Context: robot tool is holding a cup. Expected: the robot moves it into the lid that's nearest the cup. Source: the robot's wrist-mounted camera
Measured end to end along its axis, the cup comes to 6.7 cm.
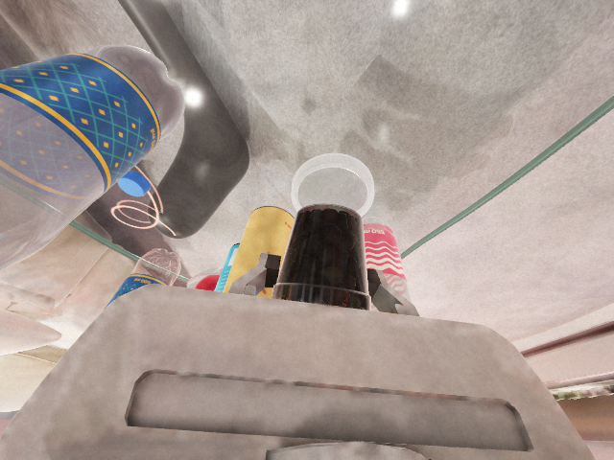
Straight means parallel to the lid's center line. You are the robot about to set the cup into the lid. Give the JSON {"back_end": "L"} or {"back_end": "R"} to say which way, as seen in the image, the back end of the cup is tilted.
{"back_end": "L"}
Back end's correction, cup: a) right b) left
a
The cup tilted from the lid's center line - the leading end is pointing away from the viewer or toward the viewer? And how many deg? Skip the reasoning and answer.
21° toward
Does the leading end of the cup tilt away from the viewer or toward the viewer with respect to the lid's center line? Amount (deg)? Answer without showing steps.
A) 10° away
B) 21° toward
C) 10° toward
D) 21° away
B
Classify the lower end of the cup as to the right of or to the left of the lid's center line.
Left
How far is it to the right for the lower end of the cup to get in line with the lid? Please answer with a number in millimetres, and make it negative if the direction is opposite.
2.7
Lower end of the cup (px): [328, 218]
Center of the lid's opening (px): [331, 198]
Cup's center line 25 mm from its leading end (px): [325, 250]
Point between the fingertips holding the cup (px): [320, 266]
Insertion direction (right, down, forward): [0.07, -0.74, 0.67]
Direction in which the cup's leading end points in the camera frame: [0.12, -0.93, 0.35]
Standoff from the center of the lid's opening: 23.3 mm
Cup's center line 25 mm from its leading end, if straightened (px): [328, 244]
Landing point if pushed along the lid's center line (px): [328, 199]
